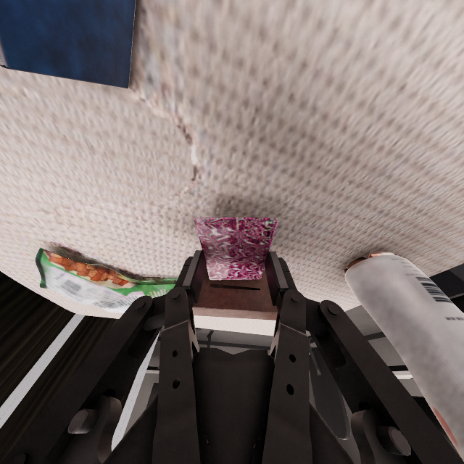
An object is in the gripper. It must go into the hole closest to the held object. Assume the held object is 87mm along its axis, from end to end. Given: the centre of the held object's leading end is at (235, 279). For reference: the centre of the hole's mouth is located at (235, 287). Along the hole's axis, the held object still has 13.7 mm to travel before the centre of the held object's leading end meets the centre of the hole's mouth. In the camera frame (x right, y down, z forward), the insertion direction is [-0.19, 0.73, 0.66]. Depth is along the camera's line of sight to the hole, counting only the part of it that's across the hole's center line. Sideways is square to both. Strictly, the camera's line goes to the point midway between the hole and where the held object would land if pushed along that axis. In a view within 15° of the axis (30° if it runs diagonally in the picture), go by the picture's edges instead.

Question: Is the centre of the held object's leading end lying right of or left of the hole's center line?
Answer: Left
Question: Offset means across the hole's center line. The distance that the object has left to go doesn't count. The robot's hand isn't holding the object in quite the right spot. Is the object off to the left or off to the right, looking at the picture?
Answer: It's off to the left.
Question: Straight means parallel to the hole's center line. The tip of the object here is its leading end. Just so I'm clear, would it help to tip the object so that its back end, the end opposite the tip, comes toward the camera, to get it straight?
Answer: No
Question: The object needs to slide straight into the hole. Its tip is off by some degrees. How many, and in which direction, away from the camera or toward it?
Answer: 7 degrees, away from the camera.
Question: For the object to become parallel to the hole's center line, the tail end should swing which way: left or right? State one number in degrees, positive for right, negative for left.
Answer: 10
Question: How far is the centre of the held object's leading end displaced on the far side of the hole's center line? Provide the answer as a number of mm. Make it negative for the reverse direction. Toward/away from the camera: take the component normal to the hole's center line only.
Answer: 1.0
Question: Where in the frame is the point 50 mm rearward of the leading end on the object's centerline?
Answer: (235, 252)
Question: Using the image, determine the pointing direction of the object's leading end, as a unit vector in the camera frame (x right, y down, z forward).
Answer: [0.02, 0.72, 0.70]
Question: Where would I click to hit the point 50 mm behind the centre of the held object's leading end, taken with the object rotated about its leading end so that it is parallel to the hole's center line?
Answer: (247, 250)
